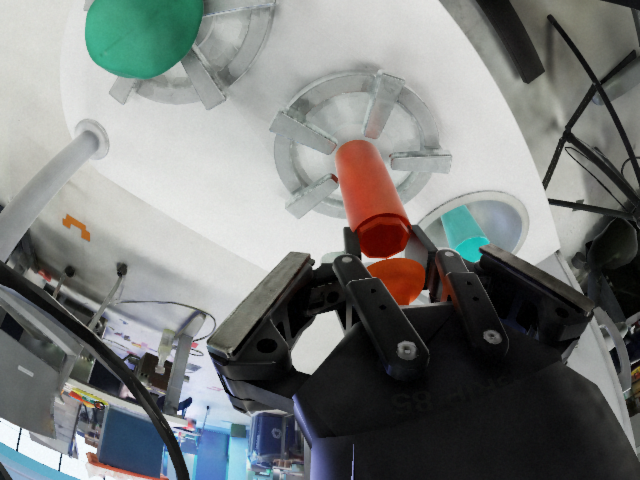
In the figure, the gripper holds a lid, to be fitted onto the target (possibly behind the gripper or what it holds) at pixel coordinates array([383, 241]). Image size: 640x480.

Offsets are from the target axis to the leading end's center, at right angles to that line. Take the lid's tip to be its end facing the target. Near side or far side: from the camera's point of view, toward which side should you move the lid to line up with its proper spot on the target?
Near side
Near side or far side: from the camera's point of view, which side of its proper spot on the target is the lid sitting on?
Far side
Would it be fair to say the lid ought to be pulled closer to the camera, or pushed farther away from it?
pulled
